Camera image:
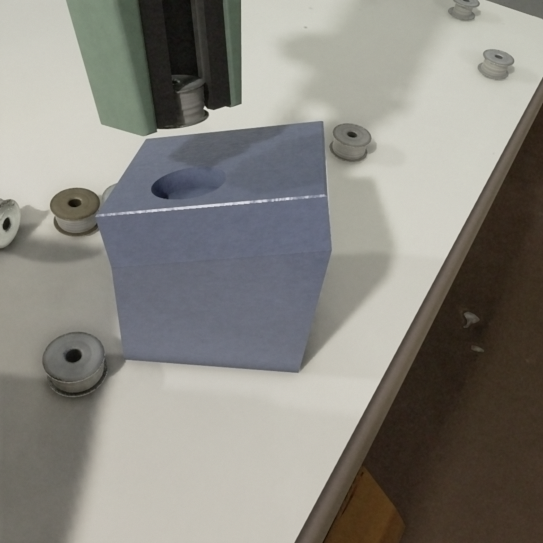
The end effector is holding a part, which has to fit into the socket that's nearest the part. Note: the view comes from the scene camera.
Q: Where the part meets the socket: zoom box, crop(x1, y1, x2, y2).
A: crop(120, 80, 280, 240)
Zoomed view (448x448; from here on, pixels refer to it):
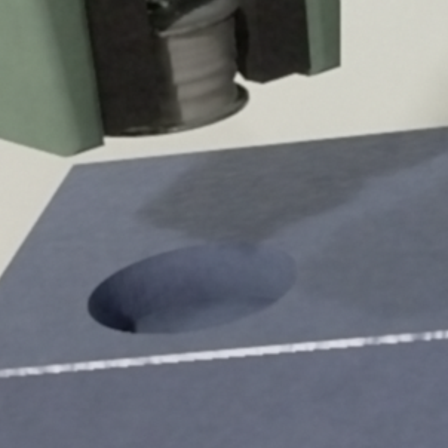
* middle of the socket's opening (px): (193, 286)
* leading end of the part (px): (152, 112)
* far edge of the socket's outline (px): (184, 247)
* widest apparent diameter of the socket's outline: 215 px
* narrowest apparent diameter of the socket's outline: 84 px
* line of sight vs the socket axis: 67 degrees
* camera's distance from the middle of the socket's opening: 19.8 cm
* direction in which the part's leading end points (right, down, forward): [0.05, 0.86, 0.51]
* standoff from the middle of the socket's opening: 20.4 mm
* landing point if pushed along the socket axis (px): (188, 281)
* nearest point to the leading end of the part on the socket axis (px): (156, 116)

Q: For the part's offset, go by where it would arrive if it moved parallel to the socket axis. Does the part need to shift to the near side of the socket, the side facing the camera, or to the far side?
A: near

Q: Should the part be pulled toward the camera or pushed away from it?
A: pulled

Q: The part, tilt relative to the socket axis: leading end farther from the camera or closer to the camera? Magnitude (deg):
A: 1 degree closer

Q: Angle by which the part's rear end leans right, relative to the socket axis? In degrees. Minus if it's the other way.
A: 4

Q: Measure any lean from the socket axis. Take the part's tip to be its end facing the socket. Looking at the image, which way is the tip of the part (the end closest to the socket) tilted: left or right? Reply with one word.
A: left
